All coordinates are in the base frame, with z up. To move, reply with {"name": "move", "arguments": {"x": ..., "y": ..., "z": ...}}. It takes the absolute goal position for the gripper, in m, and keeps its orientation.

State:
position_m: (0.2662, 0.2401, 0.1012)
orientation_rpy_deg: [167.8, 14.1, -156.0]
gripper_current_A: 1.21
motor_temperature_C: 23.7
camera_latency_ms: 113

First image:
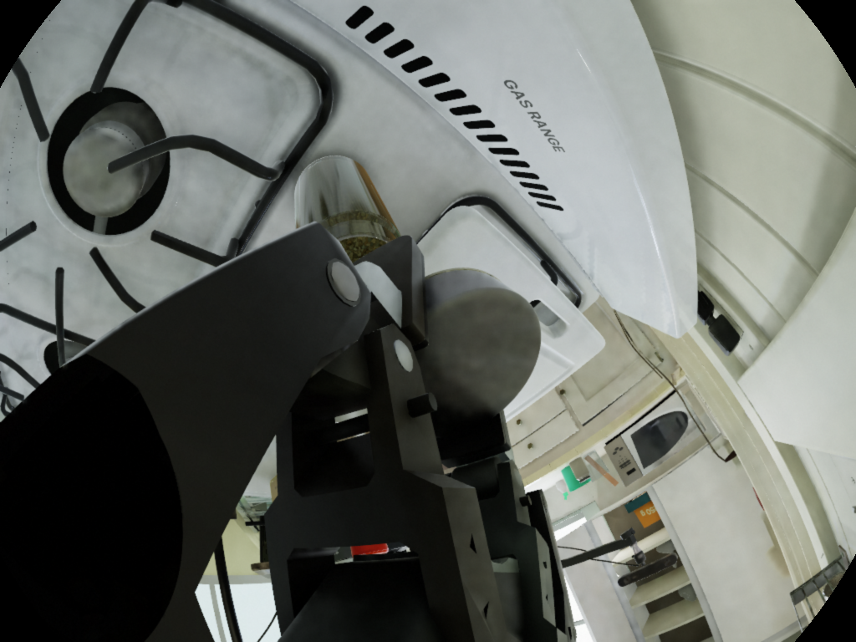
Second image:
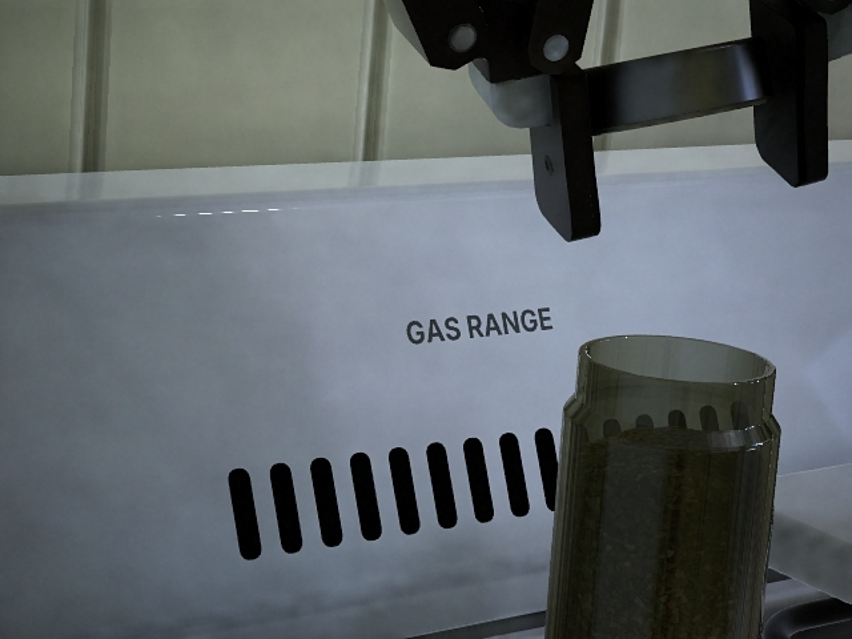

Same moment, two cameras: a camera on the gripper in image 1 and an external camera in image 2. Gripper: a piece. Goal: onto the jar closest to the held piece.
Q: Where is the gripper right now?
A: (0.2662, 0.2401, 0.1012)

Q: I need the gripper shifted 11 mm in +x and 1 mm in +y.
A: {"name": "move", "arguments": {"x": 0.2772, "y": 0.2411, "z": 0.1012}}
